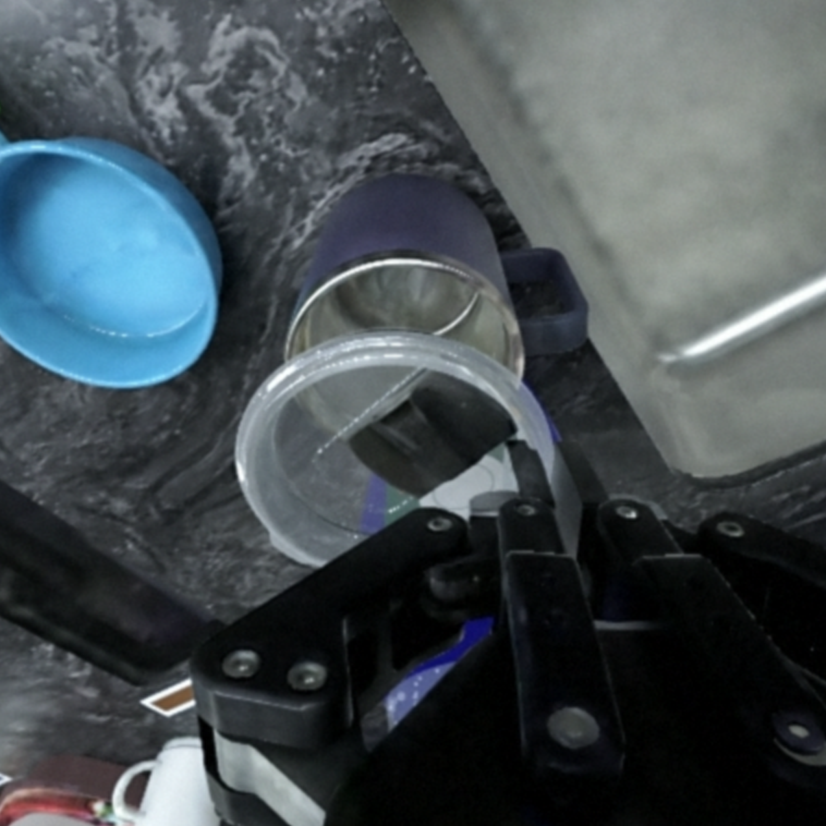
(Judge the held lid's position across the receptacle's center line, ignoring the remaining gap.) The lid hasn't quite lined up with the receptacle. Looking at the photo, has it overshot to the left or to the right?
It has overshot to the left.

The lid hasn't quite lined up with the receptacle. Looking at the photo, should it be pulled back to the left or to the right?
It should be pulled back to the right.

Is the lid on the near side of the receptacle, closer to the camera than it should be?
Yes

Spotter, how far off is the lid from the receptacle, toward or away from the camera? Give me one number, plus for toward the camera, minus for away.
+9 mm

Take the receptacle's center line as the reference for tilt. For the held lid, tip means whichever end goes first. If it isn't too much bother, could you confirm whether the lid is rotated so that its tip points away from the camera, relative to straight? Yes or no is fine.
Yes

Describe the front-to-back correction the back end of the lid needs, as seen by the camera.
Leaning away from the camera
